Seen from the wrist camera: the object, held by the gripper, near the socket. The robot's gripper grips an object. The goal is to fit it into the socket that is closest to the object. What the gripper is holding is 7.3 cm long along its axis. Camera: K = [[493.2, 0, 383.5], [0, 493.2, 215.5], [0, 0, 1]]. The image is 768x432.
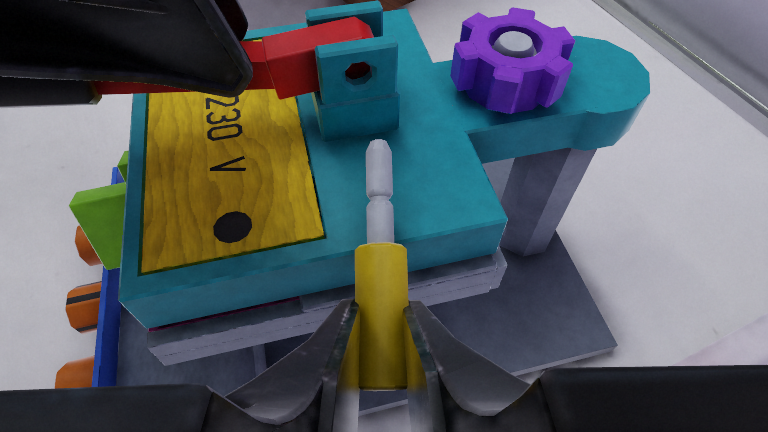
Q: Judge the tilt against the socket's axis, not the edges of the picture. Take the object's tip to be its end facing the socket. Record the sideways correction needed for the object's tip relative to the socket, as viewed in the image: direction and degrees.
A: Left, 15°
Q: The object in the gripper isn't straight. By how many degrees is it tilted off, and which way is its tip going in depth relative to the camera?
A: 18°, tip toward the camera
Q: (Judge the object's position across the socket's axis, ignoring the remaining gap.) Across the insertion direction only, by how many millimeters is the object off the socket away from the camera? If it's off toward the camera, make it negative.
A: -0.9 mm
